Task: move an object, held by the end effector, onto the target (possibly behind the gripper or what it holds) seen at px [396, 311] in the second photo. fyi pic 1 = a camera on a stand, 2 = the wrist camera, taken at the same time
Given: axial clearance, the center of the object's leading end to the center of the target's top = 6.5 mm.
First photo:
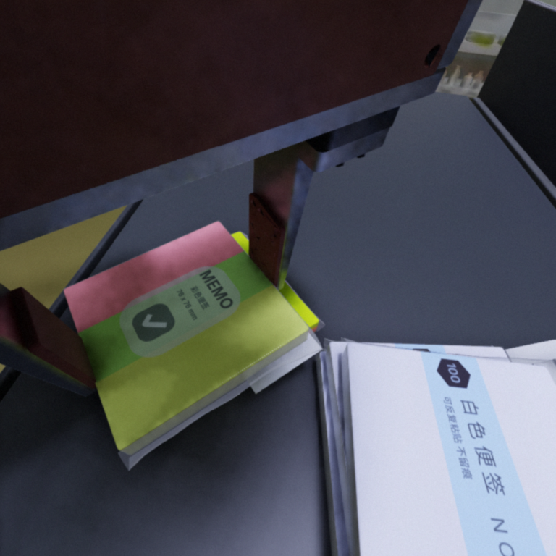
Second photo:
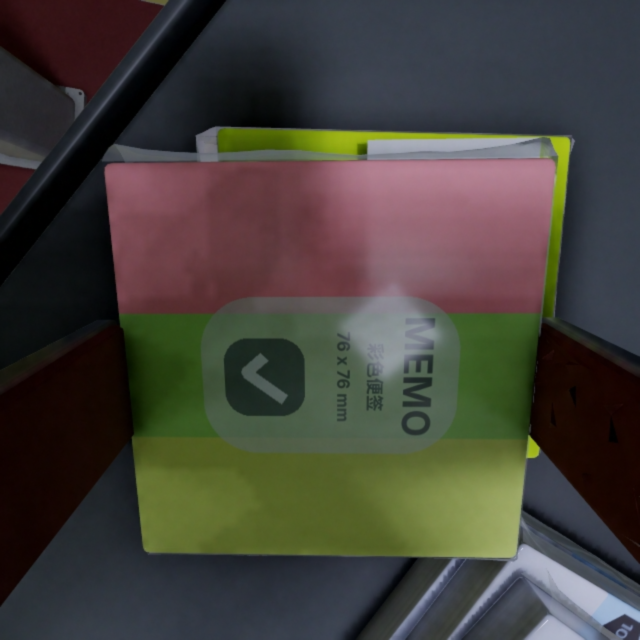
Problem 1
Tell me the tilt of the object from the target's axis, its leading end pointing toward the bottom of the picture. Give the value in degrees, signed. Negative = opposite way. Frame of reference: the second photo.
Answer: -1
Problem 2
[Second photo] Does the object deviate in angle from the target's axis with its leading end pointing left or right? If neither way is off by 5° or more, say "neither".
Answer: Right
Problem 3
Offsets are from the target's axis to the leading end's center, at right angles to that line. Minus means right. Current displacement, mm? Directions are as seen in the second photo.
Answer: 15.9 mm
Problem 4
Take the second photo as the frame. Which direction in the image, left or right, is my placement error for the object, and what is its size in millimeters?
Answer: Left, 15.9 mm
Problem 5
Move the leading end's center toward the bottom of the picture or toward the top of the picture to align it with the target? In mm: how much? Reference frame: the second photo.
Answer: Up, 10.5 mm
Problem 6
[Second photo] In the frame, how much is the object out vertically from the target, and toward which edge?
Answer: 10.5 mm, toward the bottom edge
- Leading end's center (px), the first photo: (188, 320)
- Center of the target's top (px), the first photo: (211, 298)
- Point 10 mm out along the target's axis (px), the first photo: (209, 285)
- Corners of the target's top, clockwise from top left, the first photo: (104, 278), (240, 229), (322, 320), (163, 410)
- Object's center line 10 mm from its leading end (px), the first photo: (182, 308)
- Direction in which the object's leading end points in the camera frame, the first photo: [0.01, 0.61, 0.79]
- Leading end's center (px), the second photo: (330, 365)
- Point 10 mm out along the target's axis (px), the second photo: (410, 318)
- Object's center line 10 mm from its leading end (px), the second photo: (330, 380)
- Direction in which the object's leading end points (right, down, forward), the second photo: [0.03, -0.18, 0.98]
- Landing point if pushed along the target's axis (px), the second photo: (327, 357)
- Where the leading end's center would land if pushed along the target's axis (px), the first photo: (190, 328)
